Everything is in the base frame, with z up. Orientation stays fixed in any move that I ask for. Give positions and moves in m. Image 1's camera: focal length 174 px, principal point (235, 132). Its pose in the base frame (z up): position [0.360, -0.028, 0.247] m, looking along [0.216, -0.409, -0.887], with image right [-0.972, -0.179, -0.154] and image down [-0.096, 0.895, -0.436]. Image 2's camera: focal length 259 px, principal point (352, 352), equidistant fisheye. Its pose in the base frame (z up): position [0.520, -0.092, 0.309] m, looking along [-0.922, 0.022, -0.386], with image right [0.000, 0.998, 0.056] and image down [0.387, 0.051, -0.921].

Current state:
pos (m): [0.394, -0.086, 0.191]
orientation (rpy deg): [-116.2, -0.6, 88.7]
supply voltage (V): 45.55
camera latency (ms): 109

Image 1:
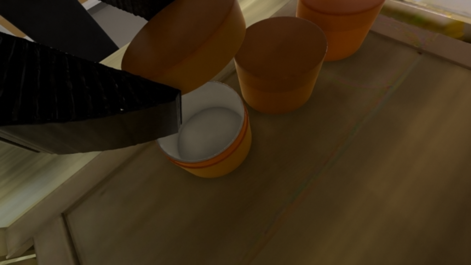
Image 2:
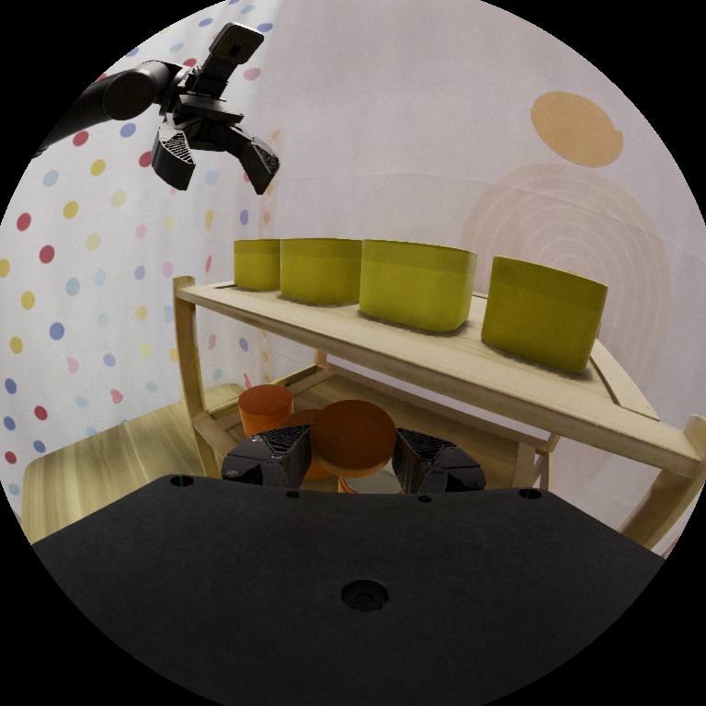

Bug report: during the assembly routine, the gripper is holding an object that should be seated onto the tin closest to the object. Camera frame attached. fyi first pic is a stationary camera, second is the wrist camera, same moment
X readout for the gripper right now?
0.394
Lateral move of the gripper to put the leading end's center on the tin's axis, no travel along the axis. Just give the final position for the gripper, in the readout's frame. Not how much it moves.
[0.395, -0.068, 0.191]
